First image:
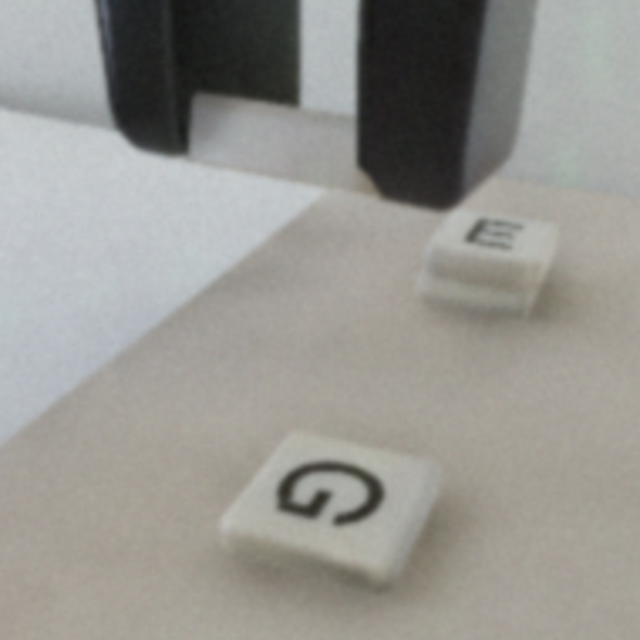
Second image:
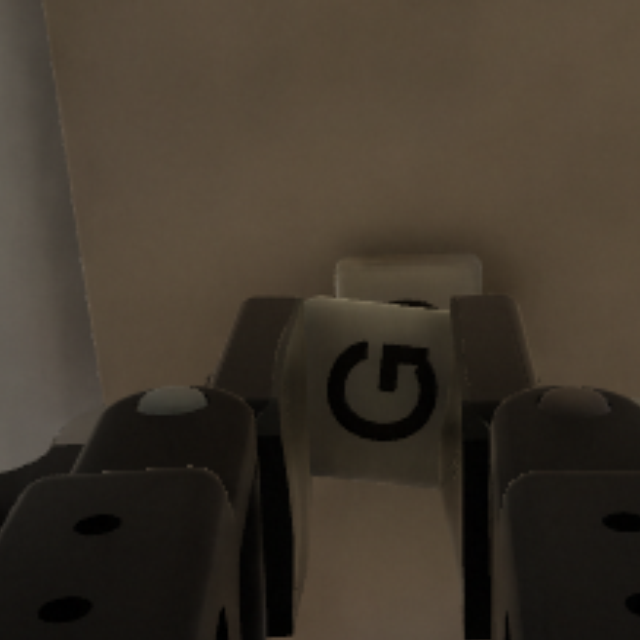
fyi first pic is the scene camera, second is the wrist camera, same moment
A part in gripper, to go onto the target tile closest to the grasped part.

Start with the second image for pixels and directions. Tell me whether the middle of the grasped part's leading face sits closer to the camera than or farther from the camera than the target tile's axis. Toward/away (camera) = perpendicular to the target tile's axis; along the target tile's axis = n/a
closer
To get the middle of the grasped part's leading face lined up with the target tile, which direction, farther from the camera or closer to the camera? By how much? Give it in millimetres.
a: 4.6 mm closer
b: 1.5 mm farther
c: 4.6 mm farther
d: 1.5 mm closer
c
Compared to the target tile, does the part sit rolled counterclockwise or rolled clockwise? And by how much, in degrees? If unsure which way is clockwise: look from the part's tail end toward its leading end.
clockwise, 8°
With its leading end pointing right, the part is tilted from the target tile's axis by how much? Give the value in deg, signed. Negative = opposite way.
0
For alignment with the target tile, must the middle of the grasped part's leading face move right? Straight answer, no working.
yes
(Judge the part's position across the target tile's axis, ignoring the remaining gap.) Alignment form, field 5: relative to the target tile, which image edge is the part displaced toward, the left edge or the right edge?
Left edge
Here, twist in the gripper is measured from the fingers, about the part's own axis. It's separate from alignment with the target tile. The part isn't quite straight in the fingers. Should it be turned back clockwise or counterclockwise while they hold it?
It should be turned back counterclockwise, 8 degrees.
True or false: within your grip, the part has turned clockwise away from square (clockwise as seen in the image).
True
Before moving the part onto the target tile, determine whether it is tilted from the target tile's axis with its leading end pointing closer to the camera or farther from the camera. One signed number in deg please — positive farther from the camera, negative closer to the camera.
+19
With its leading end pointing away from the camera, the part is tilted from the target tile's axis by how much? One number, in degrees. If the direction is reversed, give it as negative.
+19
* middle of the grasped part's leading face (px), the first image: (323, 186)
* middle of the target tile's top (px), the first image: (335, 489)
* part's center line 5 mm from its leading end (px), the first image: (330, 122)
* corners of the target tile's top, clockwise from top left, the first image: (292, 424), (445, 460), (389, 570), (211, 522)
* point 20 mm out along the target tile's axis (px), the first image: (330, 318)
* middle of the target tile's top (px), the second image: (410, 334)
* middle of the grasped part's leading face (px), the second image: (383, 391)
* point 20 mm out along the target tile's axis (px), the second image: (407, 395)
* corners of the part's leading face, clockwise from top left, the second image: (305, 294), (480, 314), (459, 487), (287, 467)
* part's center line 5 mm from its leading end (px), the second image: (382, 395)
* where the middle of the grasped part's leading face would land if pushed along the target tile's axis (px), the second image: (390, 300)
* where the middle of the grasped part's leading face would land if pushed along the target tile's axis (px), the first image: (332, 460)
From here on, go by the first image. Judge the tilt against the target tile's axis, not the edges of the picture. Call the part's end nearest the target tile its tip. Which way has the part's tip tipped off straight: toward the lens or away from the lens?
Toward the lens, by 17°.
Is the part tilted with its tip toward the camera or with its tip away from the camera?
It's tilted 17° with its tip toward the camera.
